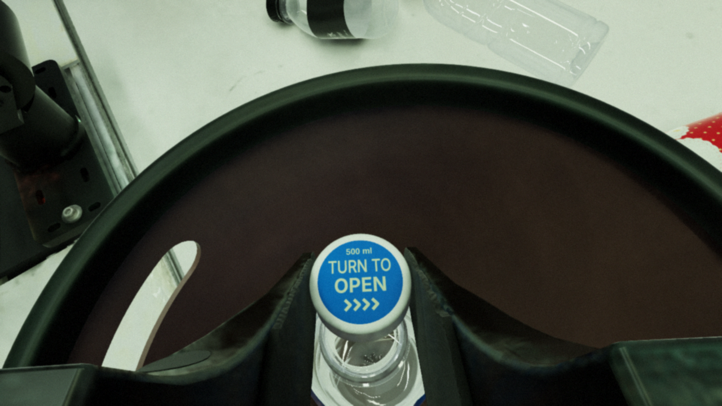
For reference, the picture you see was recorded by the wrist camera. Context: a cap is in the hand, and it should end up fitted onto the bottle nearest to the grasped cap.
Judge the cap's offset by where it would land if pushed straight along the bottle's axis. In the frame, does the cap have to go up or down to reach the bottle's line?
It has to go down in the frame.
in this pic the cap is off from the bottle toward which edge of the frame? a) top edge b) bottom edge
a
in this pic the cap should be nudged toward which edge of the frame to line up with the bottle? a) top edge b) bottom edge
b
